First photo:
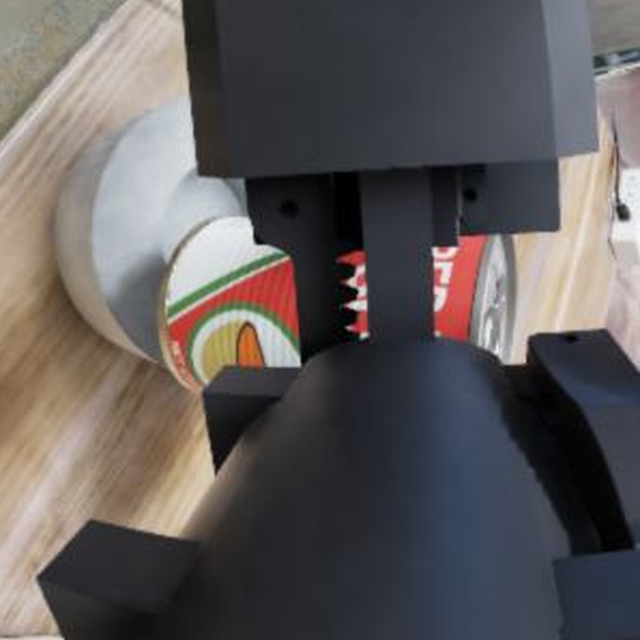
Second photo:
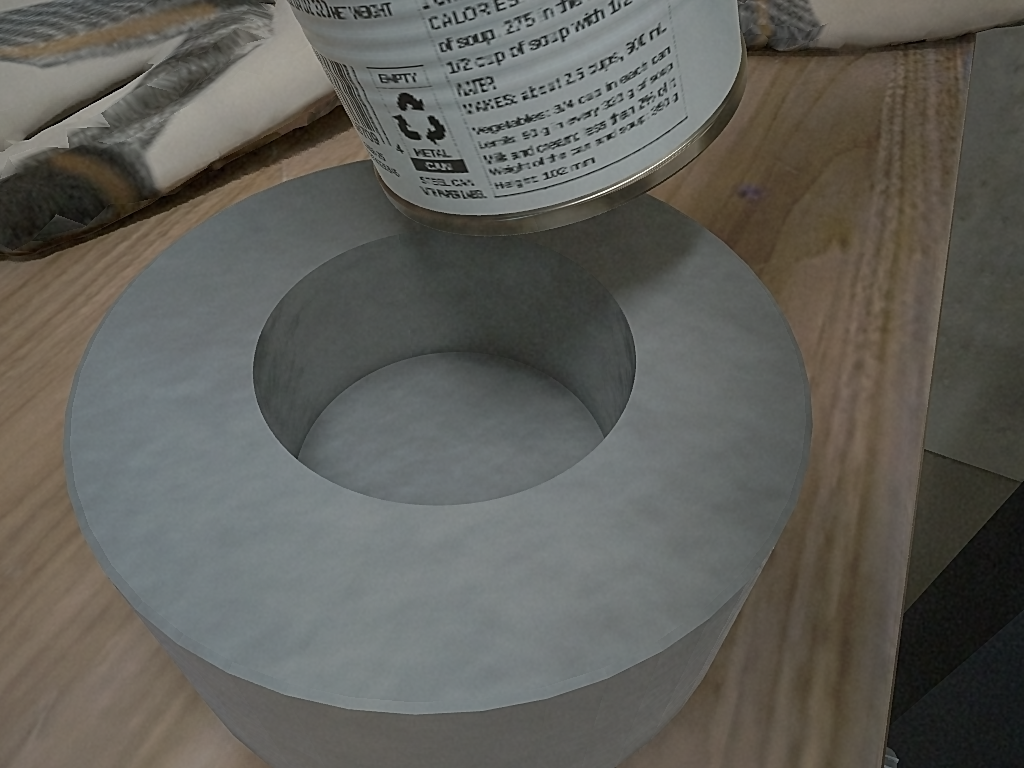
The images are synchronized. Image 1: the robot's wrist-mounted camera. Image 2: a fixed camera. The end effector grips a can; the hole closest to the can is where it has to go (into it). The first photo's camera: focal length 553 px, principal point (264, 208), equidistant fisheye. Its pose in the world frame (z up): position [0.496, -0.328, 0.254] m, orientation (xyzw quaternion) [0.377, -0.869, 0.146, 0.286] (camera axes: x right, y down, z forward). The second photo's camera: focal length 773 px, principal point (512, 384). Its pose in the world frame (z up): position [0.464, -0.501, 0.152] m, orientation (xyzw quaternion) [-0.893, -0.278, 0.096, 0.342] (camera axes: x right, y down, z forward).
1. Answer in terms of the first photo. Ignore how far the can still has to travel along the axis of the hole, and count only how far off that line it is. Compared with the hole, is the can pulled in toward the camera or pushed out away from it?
Pulled in
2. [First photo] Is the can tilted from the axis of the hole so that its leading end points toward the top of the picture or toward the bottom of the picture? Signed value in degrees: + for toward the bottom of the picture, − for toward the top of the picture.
0
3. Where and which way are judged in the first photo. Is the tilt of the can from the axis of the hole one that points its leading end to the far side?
No
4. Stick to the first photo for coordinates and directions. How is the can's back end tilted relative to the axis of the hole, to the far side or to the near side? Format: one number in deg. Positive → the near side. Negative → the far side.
-19
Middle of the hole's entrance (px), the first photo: (230, 234)
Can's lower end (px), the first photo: (220, 305)
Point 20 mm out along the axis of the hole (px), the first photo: (258, 234)
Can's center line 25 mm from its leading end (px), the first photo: (277, 313)
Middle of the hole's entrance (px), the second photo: (446, 344)
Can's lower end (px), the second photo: (552, 108)
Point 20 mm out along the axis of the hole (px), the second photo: (441, 257)
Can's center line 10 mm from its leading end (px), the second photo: (536, 56)
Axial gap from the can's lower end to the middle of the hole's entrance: 29 mm
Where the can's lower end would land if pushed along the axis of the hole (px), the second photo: (544, 238)
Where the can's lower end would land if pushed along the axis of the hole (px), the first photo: (182, 298)
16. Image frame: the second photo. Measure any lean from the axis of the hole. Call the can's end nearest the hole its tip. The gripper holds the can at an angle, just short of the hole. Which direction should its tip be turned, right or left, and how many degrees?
Left, 19 degrees
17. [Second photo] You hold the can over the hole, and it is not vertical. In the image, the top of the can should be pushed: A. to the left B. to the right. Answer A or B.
B
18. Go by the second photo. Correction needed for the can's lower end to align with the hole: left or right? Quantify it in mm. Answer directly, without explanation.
19 mm left
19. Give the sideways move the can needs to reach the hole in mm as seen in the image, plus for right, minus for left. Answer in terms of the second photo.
-19 mm
